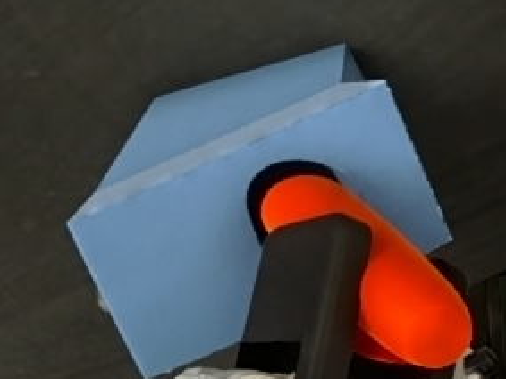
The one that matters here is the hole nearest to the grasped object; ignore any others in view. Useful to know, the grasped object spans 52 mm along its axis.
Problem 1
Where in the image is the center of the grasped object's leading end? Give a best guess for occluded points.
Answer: (308, 217)
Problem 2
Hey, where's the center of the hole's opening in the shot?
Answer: (307, 214)
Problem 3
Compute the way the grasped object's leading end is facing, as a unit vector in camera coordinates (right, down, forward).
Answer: [-0.32, -0.17, 0.93]
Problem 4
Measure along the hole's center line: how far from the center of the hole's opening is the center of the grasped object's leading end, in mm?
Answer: Unclear from nearly end-on: about 0 to 14 mm. A look from the side would help.
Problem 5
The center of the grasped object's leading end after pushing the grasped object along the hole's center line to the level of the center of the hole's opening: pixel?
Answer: (305, 213)
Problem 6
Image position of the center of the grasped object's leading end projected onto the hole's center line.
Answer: (310, 217)
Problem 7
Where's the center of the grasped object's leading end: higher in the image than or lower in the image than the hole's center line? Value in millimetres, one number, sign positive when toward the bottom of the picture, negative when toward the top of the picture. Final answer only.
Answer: -0.1
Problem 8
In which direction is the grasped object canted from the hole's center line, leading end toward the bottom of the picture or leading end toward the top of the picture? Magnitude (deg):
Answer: up, 13°
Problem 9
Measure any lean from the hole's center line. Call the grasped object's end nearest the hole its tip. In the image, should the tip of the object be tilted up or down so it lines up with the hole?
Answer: down
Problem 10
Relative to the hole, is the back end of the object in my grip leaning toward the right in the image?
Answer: Yes
